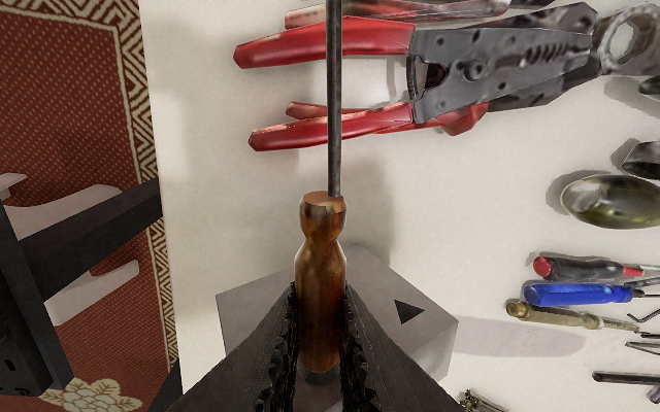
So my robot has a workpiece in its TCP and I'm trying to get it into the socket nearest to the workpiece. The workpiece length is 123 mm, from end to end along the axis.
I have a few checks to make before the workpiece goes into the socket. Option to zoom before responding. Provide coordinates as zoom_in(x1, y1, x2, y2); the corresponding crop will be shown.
zoom_in(200, 182, 430, 412)
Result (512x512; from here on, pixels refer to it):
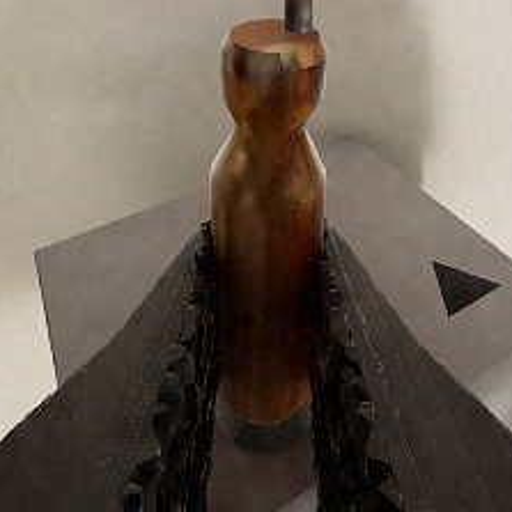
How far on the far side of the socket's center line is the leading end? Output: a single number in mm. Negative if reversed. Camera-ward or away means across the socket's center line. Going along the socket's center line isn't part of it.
-0.3
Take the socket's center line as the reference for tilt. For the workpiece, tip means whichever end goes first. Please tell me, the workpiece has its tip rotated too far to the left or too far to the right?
Too far to the left.
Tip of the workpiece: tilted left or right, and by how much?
Left by 5°
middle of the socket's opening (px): (265, 399)
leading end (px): (264, 383)
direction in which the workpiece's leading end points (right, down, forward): [-0.03, 0.92, 0.40]
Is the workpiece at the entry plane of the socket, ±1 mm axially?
no
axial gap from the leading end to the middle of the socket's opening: 4.7 mm
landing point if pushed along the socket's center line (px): (266, 400)
